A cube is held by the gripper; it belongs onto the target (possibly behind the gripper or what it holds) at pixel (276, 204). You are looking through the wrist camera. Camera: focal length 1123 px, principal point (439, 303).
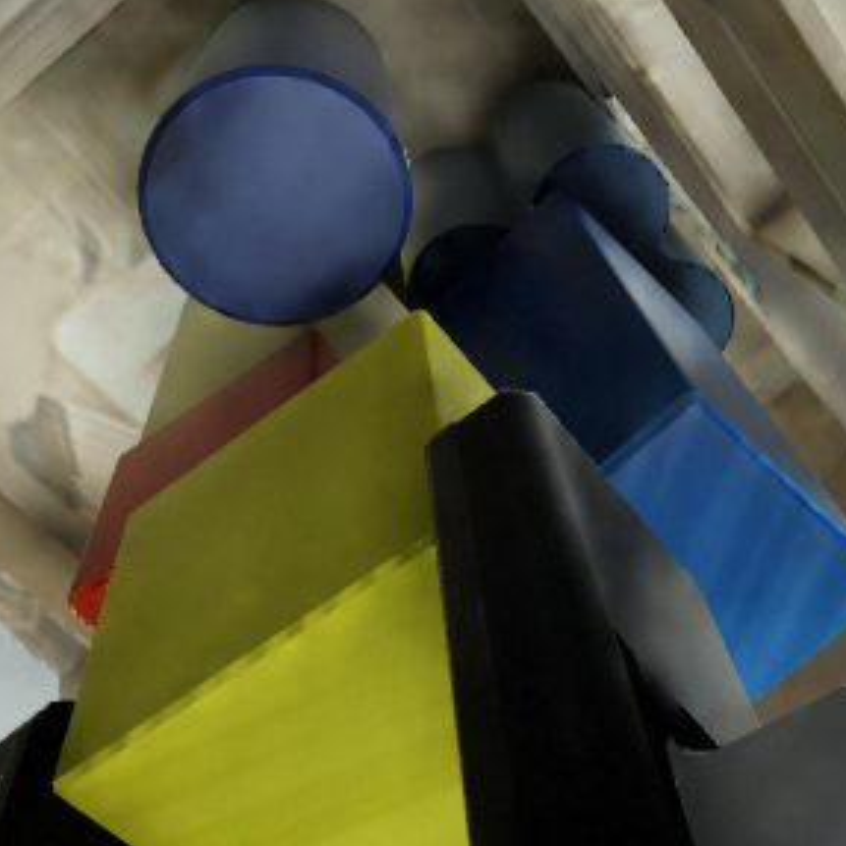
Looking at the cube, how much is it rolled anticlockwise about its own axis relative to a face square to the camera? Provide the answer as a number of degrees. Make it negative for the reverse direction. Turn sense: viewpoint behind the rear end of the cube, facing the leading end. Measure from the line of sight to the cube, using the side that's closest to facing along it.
+36
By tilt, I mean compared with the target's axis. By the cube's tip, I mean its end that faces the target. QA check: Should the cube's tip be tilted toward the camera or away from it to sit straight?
The tip should be tilted 3° away from the camera.
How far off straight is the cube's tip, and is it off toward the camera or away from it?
3°, toward the camera
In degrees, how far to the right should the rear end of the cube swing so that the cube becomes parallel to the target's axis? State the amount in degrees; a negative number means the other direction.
0
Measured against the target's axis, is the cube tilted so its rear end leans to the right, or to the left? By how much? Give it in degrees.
0°
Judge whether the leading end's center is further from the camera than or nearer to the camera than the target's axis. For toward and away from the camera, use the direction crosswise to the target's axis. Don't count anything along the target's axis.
Further
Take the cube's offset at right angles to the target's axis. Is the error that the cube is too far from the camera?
Yes
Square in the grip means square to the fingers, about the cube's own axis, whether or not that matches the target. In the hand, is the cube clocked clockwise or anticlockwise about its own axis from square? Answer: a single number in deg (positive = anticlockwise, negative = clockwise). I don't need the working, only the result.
-1
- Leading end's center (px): (385, 531)
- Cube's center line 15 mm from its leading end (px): (392, 662)
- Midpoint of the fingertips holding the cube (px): (339, 651)
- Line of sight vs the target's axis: 18°
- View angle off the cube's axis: 36°
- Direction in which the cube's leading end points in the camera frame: [-0.07, -0.42, 0.90]
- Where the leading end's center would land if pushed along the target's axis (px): (372, 343)
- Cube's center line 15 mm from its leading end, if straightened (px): (394, 655)
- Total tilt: 3°
